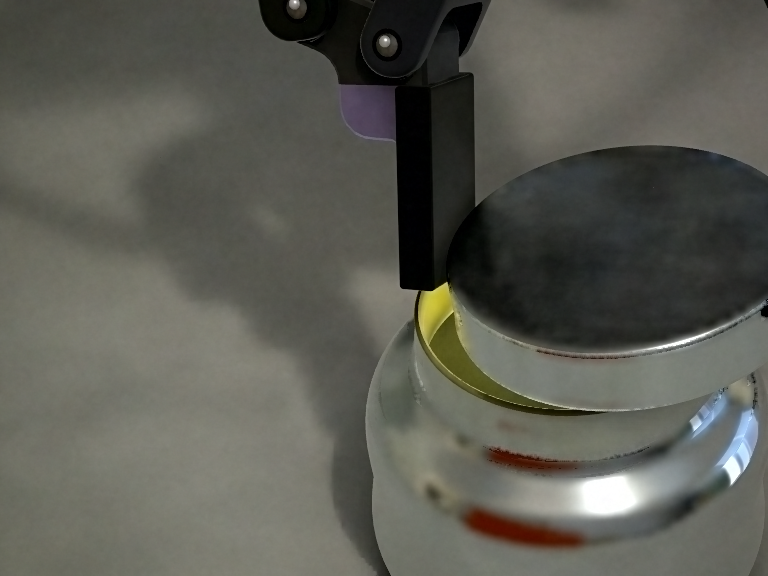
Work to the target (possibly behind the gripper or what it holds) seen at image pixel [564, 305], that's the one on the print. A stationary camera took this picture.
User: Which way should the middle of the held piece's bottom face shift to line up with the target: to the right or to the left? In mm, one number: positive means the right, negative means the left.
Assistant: -11.6
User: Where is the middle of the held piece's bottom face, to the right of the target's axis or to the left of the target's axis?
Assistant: Right
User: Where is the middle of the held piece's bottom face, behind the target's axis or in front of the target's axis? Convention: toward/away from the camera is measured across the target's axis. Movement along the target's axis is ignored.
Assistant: In front
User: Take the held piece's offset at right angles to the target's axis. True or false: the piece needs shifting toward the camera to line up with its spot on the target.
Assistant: False
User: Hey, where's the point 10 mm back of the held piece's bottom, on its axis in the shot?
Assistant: [622, 251]
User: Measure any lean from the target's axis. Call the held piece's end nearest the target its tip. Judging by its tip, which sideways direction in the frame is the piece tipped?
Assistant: Right
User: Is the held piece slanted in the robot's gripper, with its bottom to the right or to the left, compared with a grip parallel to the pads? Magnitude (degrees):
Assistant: Left, 1°
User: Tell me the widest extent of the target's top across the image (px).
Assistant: 304 px
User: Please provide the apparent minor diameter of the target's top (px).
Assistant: 200 px
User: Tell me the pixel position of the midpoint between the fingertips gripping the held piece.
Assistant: [621, 316]
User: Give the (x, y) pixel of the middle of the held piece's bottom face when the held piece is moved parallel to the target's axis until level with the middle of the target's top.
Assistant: [626, 330]
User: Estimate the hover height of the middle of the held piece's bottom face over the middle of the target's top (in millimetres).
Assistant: 8.5 mm
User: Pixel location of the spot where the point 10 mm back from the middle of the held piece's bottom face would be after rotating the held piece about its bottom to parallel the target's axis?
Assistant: [629, 253]
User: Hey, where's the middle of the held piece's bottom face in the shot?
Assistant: [627, 295]
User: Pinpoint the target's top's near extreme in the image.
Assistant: [561, 413]
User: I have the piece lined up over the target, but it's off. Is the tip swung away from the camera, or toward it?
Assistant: Toward the camera.
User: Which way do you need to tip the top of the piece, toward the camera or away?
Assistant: toward
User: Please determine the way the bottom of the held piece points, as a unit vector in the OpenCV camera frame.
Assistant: [0.19, 0.79, 0.58]
